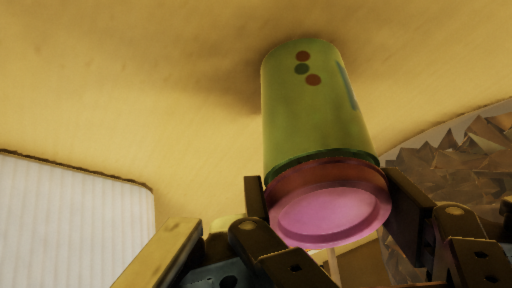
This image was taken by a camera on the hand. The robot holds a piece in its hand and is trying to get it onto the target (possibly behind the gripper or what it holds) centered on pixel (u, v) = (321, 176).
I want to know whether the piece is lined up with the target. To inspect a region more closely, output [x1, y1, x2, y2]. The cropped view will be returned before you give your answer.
[230, 60, 440, 270]
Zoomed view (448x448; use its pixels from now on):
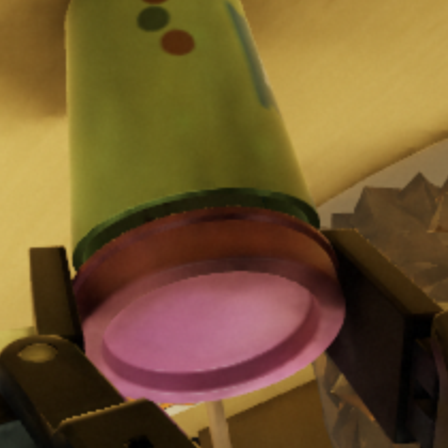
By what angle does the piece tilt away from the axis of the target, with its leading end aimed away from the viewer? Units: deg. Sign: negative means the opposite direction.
+12
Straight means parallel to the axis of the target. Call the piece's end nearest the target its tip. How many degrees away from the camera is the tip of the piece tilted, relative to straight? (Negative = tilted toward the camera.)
12°
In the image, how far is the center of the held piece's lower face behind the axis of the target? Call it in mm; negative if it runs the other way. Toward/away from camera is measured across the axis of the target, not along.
+3.1
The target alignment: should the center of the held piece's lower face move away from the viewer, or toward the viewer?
Toward
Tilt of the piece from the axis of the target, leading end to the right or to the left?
Left
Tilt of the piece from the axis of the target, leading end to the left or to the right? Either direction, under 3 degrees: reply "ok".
ok
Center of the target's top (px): (194, 248)
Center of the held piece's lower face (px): (199, 294)
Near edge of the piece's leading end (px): (182, 211)
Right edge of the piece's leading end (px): (336, 266)
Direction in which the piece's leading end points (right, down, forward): [-0.09, -0.74, 0.67]
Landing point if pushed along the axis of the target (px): (192, 256)
